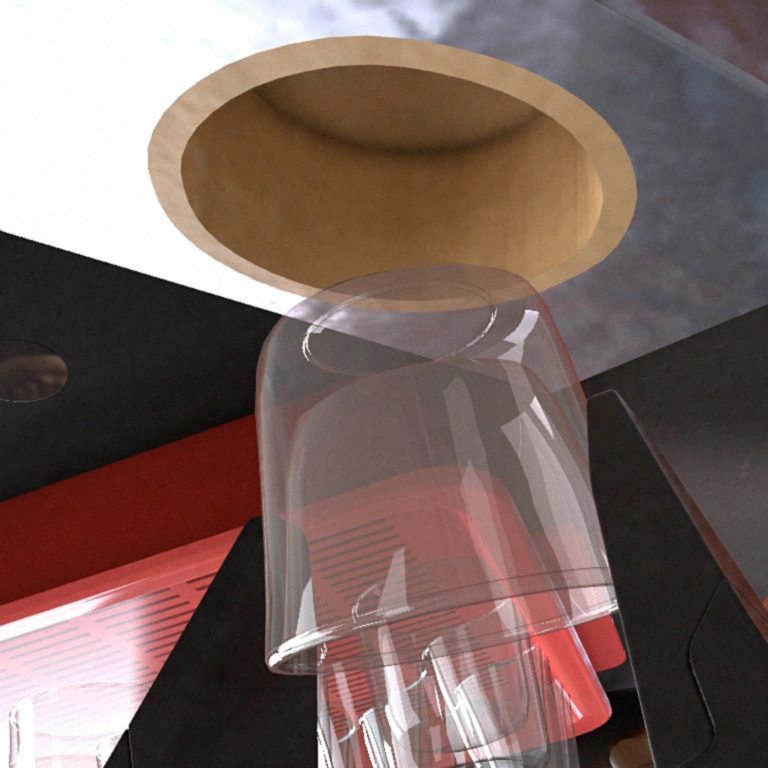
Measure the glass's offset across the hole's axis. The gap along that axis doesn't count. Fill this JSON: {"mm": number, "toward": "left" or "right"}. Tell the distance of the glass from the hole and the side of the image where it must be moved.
{"mm": 3.2, "toward": "left"}
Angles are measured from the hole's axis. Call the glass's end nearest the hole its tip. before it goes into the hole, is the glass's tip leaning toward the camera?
no
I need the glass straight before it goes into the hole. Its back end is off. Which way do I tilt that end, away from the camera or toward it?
Away from the camera.
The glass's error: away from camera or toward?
Away from the camera.
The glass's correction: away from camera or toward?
Toward the camera.
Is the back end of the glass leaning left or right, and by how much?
Right, 14°
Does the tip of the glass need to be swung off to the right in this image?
Yes.
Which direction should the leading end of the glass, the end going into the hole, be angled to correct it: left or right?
right
